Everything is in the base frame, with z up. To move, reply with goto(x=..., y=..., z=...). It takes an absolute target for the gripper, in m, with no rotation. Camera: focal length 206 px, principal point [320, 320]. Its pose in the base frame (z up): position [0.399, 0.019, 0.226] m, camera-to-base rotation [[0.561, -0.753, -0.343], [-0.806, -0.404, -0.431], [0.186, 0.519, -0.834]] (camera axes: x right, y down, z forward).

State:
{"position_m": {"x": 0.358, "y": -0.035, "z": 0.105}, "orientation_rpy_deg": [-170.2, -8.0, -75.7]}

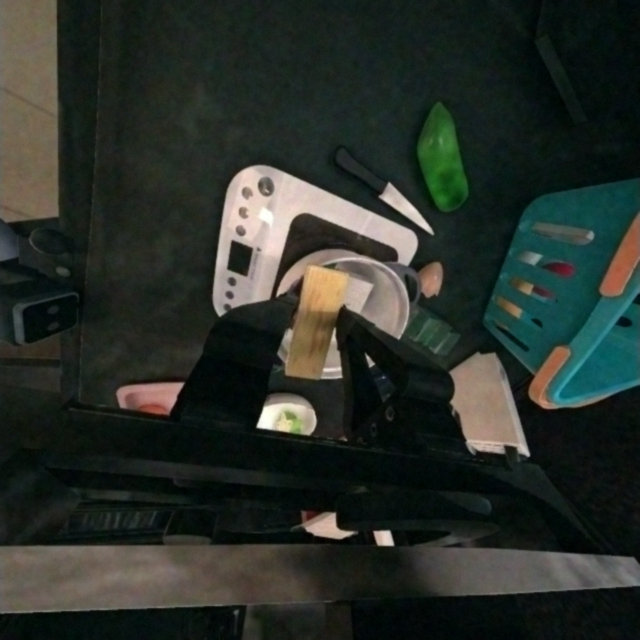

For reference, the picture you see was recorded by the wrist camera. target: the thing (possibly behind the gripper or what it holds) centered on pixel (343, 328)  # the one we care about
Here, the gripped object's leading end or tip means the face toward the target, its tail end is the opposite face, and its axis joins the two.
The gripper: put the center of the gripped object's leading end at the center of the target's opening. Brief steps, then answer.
Now at {"x": 0.358, "y": -0.035, "z": 0.105}
Move by {"x": -0.001, "y": -0.034, "z": -0.018}
x: 0.358 - 0.001 = 0.357
y: -0.035 - 0.034 = -0.069
z: 0.105 - 0.018 = 0.087
Final answer: goto(x=0.357, y=-0.069, z=0.087)
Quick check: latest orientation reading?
[-170.2, -8.0, -75.7]
